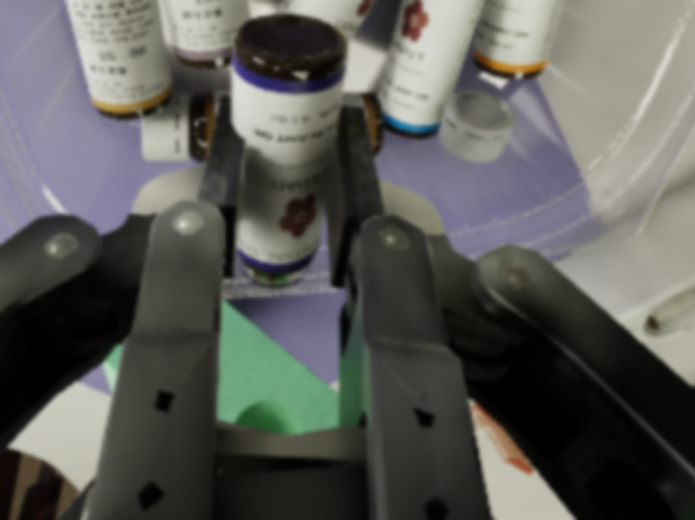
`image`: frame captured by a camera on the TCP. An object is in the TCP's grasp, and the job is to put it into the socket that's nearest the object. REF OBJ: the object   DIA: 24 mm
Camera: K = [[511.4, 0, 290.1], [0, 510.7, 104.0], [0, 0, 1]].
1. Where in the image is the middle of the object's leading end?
(274, 261)
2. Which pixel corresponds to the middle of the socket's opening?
(266, 439)
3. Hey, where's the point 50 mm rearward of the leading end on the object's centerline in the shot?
(285, 116)
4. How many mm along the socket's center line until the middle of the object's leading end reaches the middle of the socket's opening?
75.3 mm
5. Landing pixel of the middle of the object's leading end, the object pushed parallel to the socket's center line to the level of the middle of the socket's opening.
(277, 400)
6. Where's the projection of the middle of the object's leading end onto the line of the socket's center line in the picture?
(260, 300)
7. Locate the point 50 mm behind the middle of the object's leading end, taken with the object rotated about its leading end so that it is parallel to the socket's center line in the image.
(270, 113)
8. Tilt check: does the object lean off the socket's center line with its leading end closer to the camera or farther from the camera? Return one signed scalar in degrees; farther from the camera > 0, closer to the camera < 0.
1
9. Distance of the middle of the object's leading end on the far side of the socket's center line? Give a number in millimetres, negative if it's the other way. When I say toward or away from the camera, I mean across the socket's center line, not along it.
12.5
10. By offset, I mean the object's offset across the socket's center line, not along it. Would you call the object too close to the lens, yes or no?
No
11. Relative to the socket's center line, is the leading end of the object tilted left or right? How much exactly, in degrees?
left, 4°
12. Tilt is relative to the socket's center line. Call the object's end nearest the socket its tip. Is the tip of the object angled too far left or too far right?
Too far left
